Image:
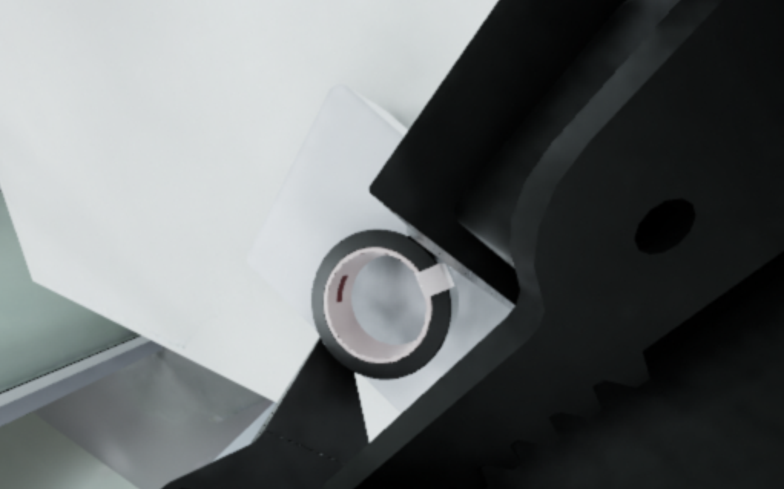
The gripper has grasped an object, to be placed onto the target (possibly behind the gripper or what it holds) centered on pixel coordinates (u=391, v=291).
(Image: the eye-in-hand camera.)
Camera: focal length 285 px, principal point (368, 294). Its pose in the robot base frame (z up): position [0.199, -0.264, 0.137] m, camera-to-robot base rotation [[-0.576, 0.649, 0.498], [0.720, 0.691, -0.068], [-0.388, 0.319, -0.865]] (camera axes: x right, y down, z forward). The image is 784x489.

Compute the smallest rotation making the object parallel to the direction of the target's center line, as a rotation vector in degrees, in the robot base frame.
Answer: [-10, 9, 0]
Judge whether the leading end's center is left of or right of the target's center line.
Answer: Right
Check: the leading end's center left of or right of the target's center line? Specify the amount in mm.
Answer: Right, 5 mm
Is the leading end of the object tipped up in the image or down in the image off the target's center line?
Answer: Down
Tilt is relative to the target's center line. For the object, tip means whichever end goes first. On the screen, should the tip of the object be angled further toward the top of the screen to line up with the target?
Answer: Yes
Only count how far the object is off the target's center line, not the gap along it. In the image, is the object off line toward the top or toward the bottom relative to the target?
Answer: Toward the top
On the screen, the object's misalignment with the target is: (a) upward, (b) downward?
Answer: (a) upward
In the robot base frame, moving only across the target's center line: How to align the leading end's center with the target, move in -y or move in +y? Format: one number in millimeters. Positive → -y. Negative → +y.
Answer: 3
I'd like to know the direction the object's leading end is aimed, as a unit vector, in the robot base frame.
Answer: [0.15, 0.17, -0.97]
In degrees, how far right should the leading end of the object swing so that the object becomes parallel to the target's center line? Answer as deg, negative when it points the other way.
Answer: -2
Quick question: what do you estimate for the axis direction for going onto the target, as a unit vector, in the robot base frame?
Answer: [0.00, 0.00, -1.00]
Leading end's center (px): (391, 300)
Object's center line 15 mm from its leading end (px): (378, 304)
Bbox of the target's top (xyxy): [242, 78, 630, 449]
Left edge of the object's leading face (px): (336, 291)
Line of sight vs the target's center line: 26 degrees
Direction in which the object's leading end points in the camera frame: [0.41, -0.09, 0.91]
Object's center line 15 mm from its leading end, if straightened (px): (379, 313)
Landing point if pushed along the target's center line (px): (401, 289)
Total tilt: 13 degrees
